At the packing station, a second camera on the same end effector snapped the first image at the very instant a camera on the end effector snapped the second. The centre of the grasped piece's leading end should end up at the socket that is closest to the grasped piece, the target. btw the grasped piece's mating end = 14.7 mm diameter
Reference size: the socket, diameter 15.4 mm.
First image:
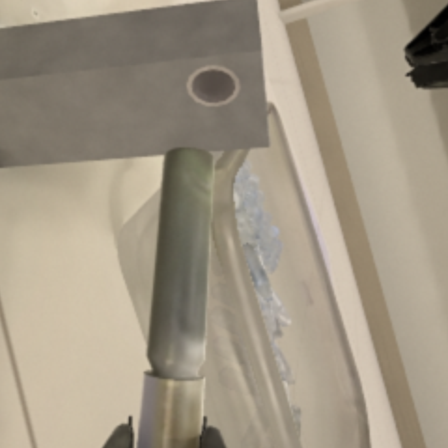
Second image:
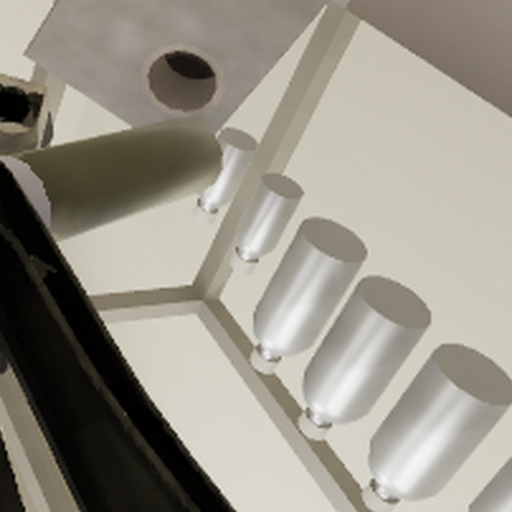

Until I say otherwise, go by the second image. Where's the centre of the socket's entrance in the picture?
(181, 81)
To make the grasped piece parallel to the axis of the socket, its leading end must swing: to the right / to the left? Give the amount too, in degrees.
Left, 22 degrees
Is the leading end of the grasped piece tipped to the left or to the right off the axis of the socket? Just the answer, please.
Right
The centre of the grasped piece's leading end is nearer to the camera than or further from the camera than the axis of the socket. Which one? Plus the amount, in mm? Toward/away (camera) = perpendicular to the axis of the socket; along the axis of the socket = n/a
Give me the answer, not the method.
Nearer, 4.1 mm
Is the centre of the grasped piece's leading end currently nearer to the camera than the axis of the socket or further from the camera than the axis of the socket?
Nearer
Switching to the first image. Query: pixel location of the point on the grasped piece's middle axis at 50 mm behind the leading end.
(176, 347)
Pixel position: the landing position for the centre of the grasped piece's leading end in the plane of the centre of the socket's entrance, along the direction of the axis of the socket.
(194, 75)
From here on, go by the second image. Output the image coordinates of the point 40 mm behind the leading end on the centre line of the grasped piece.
(70, 188)
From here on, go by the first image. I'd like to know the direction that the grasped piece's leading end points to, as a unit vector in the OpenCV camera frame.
[0.07, -0.93, 0.36]
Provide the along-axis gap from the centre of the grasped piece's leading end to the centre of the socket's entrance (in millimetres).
35.5 mm
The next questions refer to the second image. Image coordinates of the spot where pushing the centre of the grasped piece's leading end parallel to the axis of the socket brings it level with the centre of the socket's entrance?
(217, 77)
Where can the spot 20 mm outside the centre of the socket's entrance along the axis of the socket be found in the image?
(163, 121)
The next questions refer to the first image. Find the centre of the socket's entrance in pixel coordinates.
(213, 86)
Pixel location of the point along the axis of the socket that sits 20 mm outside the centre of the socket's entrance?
(212, 127)
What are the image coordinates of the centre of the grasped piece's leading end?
(189, 153)
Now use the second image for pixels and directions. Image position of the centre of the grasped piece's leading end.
(188, 154)
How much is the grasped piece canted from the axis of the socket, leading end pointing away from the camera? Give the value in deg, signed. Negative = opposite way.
12
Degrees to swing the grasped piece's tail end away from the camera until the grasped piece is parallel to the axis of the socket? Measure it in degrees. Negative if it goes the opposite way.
12
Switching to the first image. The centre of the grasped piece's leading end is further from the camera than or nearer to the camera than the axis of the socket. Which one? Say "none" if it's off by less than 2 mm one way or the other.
Nearer
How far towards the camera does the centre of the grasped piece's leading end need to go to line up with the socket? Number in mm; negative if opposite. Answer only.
-4.5
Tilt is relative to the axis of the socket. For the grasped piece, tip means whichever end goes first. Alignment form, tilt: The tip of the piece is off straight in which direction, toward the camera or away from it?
The tip is off straight by 25° toward the camera.
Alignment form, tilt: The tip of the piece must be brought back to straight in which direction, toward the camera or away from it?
The tip must be brought back 25° away from the camera.
